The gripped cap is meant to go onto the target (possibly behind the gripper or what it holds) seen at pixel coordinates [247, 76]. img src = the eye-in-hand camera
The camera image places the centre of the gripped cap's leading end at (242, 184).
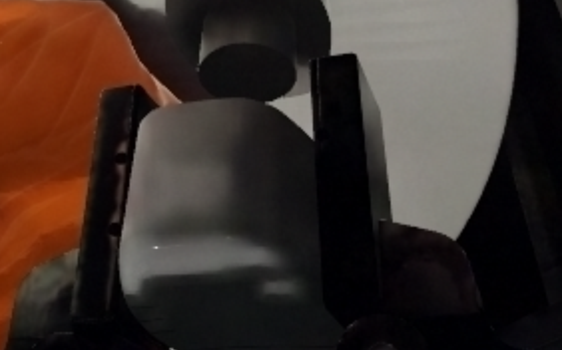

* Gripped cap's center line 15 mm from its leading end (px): (237, 276)
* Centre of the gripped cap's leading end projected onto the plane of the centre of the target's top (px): (247, 70)
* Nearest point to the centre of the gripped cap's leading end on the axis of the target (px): (241, 189)
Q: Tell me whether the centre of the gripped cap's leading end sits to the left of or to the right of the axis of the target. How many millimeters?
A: Right, 0.1 mm
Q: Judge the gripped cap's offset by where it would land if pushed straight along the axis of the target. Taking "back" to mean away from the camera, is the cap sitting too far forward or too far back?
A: too far forward
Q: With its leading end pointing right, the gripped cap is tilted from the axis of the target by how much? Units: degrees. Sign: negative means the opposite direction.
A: +0.4
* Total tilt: 1.0°
